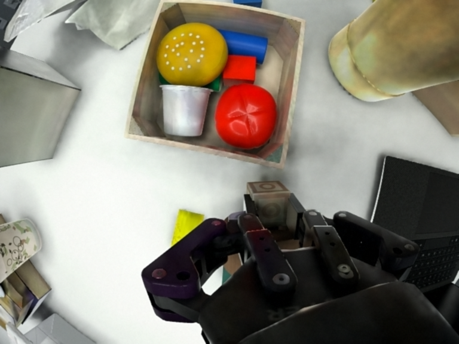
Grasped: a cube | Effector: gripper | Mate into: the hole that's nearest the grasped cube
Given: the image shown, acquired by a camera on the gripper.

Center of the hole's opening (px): (265, 222)
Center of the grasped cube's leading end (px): (266, 219)
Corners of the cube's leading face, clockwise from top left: (246, 213), (277, 210), (287, 225), (251, 229)
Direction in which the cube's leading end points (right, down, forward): [0.02, 0.97, 0.25]
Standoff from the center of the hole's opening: 3.2 mm
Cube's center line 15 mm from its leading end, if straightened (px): (267, 202)
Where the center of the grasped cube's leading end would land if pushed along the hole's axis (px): (265, 222)
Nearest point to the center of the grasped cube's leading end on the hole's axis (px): (265, 219)
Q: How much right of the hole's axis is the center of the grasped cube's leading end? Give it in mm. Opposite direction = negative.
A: 0.5
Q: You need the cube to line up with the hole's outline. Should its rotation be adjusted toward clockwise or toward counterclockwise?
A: It should be adjusted toward clockwise.
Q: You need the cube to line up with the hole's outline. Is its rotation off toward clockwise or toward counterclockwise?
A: It's off toward counterclockwise.
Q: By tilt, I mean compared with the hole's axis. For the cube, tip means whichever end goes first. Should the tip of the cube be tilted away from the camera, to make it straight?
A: No
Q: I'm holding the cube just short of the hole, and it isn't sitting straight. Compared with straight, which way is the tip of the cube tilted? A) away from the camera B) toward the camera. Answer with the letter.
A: A
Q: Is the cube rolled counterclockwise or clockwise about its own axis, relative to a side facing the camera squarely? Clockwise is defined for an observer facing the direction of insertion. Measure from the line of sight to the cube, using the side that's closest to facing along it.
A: Counterclockwise
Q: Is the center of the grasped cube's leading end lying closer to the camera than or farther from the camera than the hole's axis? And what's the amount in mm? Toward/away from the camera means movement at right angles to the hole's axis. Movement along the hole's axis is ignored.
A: Can't tell exactly from this view: probably between 4.0 mm closer and 6.0 mm farther. A closer look or another angle would help.
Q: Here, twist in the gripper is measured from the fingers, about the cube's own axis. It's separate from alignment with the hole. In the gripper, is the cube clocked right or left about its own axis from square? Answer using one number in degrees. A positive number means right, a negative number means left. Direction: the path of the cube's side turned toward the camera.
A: 4
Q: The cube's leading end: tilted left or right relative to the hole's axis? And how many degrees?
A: 2° right
